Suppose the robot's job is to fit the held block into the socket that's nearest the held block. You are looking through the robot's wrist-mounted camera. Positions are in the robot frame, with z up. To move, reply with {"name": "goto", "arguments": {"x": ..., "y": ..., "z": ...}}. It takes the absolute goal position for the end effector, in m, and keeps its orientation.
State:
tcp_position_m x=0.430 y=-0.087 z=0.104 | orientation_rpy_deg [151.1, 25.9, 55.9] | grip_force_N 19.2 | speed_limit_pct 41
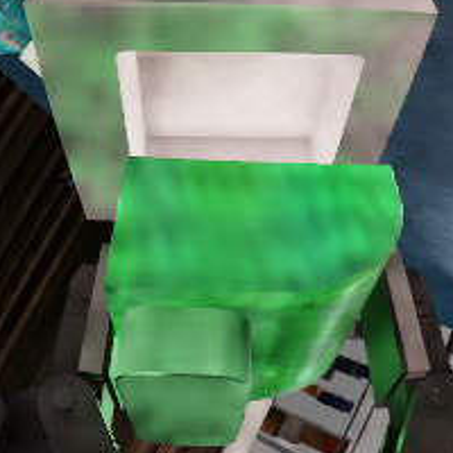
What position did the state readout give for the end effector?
x=0.430 y=-0.087 z=0.104
